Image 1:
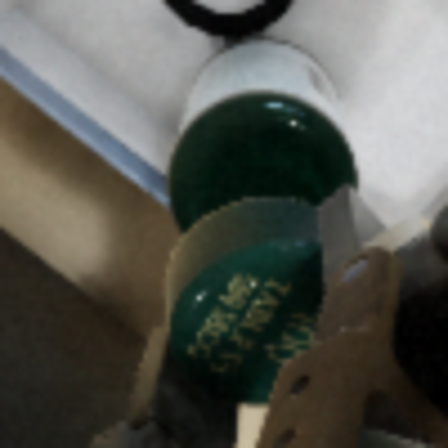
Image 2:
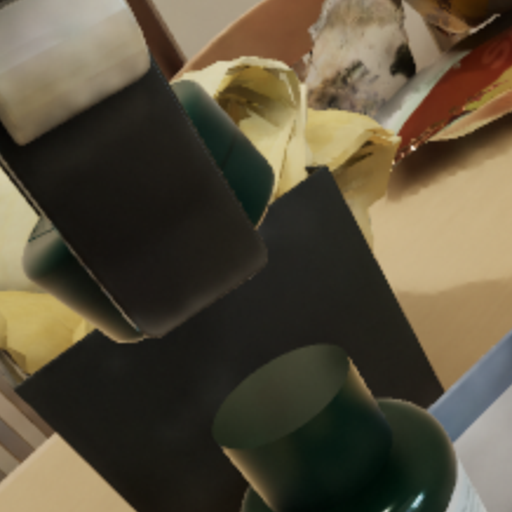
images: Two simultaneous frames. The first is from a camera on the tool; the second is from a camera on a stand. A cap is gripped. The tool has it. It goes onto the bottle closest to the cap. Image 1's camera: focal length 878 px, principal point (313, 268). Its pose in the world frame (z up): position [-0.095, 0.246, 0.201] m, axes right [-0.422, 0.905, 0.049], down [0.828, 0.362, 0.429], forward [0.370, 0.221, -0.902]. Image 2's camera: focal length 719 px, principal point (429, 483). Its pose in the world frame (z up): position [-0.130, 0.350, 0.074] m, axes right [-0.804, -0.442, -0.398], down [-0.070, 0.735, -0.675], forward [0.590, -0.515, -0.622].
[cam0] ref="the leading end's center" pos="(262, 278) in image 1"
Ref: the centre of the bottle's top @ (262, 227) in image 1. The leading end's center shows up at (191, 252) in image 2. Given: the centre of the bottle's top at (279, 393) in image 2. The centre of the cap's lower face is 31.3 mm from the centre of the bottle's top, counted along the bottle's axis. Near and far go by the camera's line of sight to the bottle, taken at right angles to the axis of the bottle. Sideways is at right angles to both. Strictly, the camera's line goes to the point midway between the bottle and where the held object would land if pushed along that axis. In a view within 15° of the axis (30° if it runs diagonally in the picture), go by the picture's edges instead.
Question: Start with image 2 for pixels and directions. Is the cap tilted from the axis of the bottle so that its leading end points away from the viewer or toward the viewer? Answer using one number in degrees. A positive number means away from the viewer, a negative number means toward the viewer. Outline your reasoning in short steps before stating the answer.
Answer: If it were straight, the cap would be seen about 76° from end-on
It's seen about 74° from end-on
Its rear end leans 76 - 74 = 2° toward the viewer, so its leading end points away from the viewer
Answer: +2
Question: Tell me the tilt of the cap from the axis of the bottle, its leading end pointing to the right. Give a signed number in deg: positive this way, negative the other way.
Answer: +14
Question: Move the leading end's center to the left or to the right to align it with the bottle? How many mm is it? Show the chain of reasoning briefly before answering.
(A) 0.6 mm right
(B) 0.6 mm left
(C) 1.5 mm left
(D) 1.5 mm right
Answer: Leading end at (191, 252), bottle at (279, 393)
Gap along the axis ≈ 31.3 mm
Pushed straight on, it lands at (287, 391)
Its miss has a component of 7.9 px to the right
Scale that way ≈ 5.1 px/mm
Offset = 7.9 / 5.1 = 1.5 mm
Answer: C
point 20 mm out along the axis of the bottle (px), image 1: (262, 263)
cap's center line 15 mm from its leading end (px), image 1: (274, 325)
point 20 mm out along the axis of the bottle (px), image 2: (221, 310)
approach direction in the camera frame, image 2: [0.40, 0.67, 0.62]
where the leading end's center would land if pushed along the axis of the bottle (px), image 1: (262, 220)
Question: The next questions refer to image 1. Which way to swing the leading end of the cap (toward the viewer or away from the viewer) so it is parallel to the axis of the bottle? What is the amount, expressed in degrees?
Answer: away, 11°
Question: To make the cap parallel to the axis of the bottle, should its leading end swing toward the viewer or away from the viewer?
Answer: away
